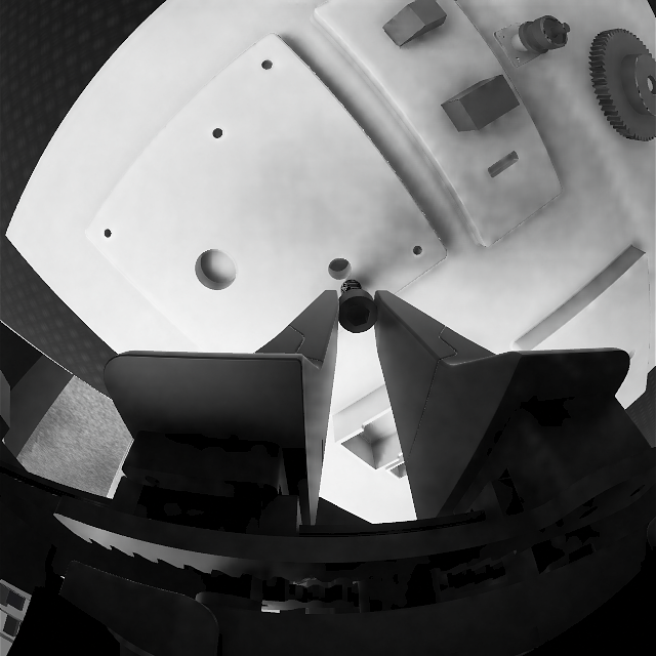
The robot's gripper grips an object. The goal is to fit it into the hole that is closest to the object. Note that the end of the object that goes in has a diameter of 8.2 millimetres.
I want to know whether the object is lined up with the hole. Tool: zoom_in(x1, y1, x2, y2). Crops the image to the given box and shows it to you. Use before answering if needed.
zoom_in(300, 250, 410, 360)
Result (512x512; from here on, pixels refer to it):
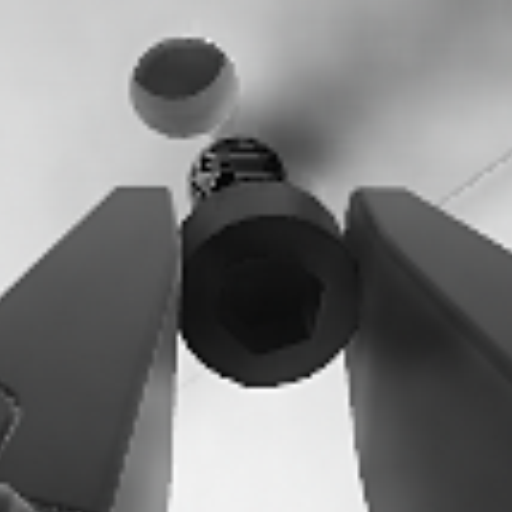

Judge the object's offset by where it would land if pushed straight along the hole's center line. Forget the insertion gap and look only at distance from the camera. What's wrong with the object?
Too far from the camera.

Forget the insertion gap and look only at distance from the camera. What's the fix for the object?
Move it toward the camera.

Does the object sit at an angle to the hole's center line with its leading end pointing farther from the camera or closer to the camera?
farther

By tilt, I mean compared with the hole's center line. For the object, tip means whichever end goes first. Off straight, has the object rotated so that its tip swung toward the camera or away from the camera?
Away from the camera

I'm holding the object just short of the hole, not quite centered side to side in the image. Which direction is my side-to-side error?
Rightward.

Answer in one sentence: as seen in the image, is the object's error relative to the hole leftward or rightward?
Its error is rightward.
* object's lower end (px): [236, 181]
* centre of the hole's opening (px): [185, 88]
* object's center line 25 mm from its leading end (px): [265, 288]
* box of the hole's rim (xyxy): [132, 37, 237, 137]
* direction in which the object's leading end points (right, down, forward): [-0.02, -0.41, 0.91]
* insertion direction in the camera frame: [-0.06, -0.50, 0.86]
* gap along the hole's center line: 2 mm
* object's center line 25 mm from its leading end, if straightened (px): [278, 323]
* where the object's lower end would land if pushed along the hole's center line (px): [233, 173]
